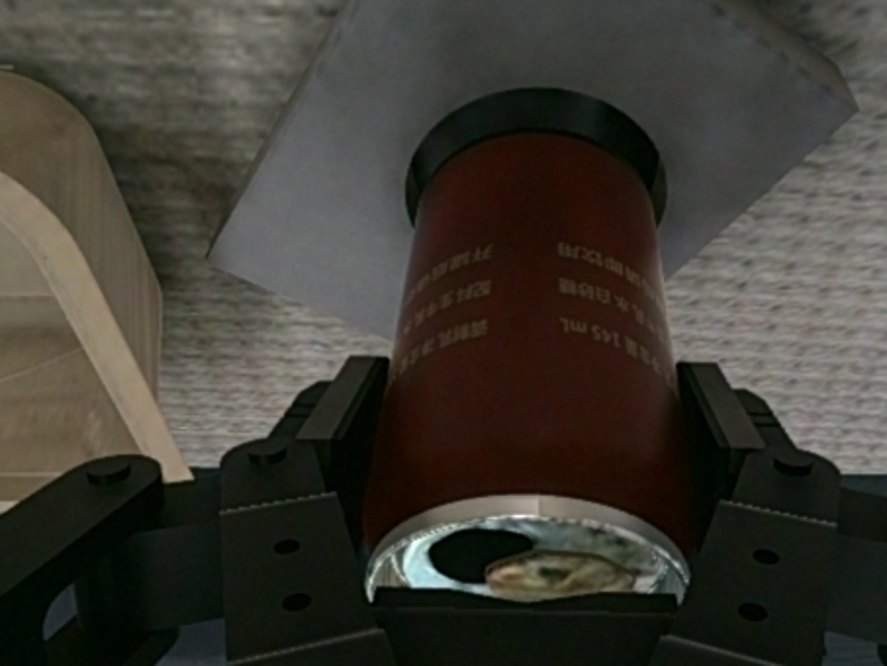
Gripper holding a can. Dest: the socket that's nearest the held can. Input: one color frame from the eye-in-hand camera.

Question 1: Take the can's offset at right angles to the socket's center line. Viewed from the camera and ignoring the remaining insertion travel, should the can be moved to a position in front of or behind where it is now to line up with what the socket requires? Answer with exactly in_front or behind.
in_front
